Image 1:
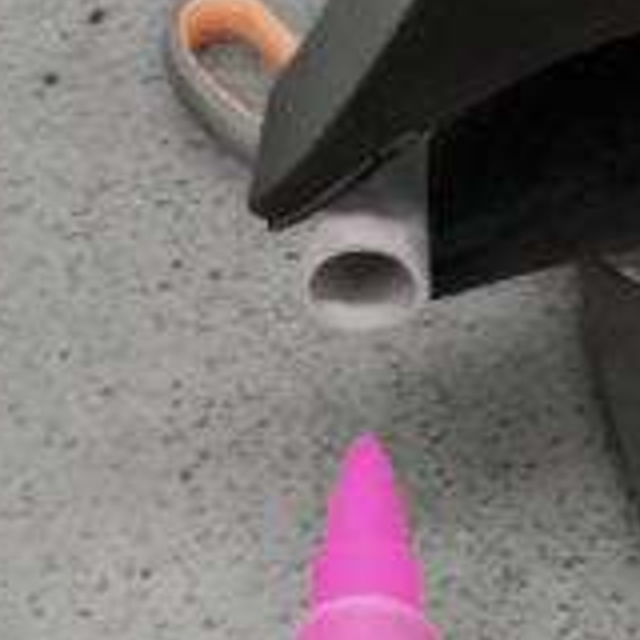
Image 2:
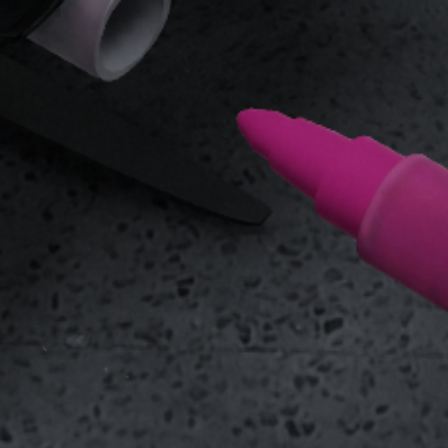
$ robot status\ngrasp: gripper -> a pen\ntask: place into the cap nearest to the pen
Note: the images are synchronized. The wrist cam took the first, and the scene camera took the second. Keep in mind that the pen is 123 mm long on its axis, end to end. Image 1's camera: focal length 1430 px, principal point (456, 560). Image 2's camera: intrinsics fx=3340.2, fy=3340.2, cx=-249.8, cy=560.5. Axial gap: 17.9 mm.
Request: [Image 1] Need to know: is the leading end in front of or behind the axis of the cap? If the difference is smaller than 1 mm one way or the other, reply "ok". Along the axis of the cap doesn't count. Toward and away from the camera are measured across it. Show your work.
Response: Image 1: leading end at (365, 438), cap at (363, 289)
Image 2: leading end at (239, 115), cap at (131, 26)
Let g be the gap along the axis, d the offset away from image 1's camera, and s the offset to the right in image 1
s ≈ 0.4 mm
In image 1 it looks 16.5 mm out along the axis: 0.72 g + 0.69 d = 16.5
In image 2 it looks 3.1 mm across the axis (down is positive): 0.65 d - 0.76 s = 3.1
Solving: g = 17.9 mm, d = 5.2 mm
Answer: Behind
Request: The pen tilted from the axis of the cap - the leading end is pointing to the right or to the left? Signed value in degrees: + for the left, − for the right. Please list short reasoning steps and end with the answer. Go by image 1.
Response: Leading end at (365, 438)
20 mm back along its center line: (364, 590)
If it were straight, that would be at (365, 589)
The difference has a component of 0.4 px to the left
At about 9.56 px/mm, that's 0.4 / 9.56 = 0.0 mm
Its rear end leans asin(0.0 / 20) = 0° that way
Answer: 0
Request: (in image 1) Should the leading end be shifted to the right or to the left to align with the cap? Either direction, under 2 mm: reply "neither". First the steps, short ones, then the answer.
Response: Leading end at (365, 438), cap at (363, 289)
Gap along the axis ≈ 17.9 mm
Pushed straight in, it lands at (366, 319)
Its miss has a component of 3.3 px to the right
Scale that way ≈ 8.52 px/mm
Offset = 3.3 / 8.52 = 0.4 mm
Answer: neither
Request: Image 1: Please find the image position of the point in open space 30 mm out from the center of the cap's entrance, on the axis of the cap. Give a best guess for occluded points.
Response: (361, 499)
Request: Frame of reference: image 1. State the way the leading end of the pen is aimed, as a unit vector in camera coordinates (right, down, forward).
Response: [-0.03, -0.84, 0.54]
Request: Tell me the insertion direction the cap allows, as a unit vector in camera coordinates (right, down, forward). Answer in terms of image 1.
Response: [-0.03, -0.84, 0.55]
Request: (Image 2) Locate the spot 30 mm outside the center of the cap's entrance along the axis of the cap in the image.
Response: (313, 129)
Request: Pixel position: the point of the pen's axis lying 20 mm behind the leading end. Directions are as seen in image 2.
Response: (362, 187)
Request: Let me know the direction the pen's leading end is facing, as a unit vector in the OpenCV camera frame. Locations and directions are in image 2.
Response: [-0.70, -0.52, 0.50]
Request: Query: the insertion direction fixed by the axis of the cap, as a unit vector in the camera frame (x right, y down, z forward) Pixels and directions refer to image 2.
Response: [-0.70, -0.51, 0.51]
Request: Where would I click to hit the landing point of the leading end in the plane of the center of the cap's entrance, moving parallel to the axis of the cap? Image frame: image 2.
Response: (133, 55)
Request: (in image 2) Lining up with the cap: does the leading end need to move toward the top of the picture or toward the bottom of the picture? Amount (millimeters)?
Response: Up, 3.1 mm
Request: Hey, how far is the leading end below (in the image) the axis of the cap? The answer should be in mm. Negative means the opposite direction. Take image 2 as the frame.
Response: 3.1
